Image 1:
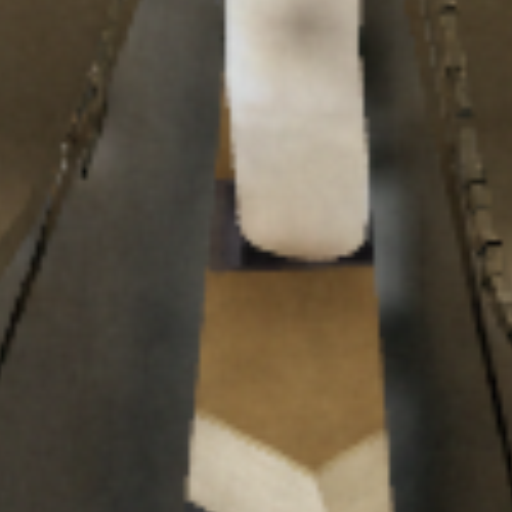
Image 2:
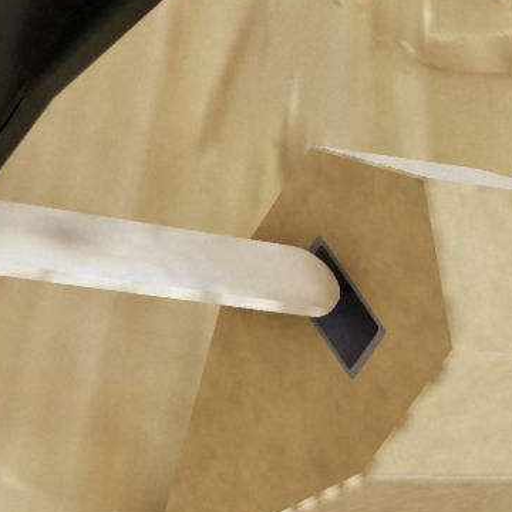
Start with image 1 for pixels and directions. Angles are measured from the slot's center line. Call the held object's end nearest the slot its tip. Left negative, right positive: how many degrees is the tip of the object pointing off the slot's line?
-6°
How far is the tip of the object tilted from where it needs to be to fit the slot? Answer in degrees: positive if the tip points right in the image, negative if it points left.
-6°
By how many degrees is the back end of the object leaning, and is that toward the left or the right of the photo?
6°, toward the right.
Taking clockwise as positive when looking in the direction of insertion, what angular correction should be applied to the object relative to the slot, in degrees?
-6°
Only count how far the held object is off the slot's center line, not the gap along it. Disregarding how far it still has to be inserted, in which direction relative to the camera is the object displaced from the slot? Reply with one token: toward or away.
toward
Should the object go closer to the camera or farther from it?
Farther
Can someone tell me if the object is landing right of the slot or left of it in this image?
It's landing left of it.
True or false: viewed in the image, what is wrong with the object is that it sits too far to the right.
False
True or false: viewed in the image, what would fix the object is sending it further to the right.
True
